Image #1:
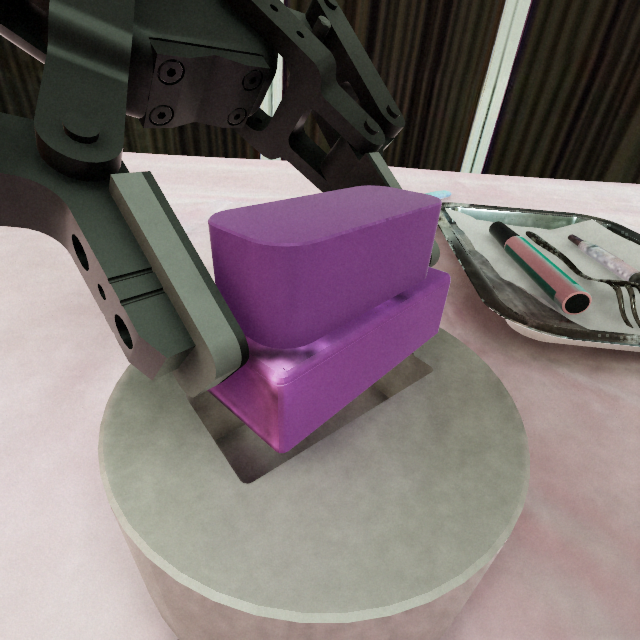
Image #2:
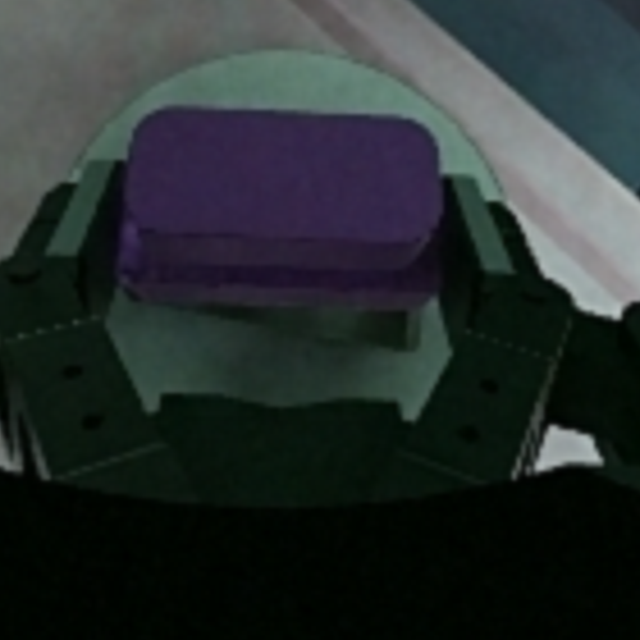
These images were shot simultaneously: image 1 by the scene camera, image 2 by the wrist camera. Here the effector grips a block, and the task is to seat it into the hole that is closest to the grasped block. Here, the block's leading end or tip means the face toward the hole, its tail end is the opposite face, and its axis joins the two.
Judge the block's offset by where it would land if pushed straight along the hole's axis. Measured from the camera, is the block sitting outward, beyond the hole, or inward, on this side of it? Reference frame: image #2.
Outward

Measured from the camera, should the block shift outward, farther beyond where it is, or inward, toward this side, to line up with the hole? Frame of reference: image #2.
Inward

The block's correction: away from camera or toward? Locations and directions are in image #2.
Toward the camera.

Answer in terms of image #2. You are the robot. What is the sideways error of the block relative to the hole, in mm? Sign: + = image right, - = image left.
-2.0 mm

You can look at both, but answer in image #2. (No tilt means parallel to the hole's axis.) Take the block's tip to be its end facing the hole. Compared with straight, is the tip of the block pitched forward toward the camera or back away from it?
The tip is pitched back away from the camera.

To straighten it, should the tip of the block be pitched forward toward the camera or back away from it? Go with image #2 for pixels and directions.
The tip should be pitched forward toward the camera.

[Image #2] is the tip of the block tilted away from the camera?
yes

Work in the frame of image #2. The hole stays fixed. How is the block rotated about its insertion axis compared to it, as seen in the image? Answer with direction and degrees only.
counterclockwise 8.3 degrees
